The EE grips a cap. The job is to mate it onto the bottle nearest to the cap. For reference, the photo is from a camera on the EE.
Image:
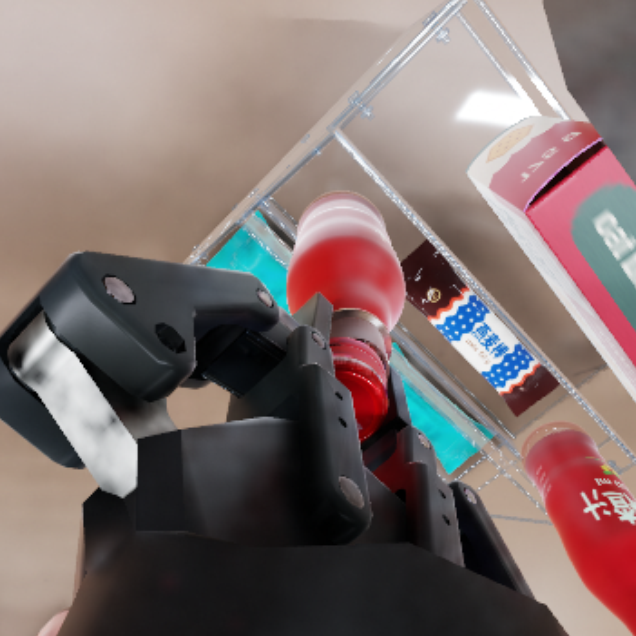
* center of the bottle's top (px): [351, 372]
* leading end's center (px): [339, 377]
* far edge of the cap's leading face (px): [341, 417]
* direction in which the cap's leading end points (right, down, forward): [-0.01, -0.39, 0.92]
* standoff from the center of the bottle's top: 3 mm
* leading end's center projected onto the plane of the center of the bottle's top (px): [339, 372]
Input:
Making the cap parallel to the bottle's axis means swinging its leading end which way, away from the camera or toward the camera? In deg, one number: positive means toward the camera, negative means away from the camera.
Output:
1
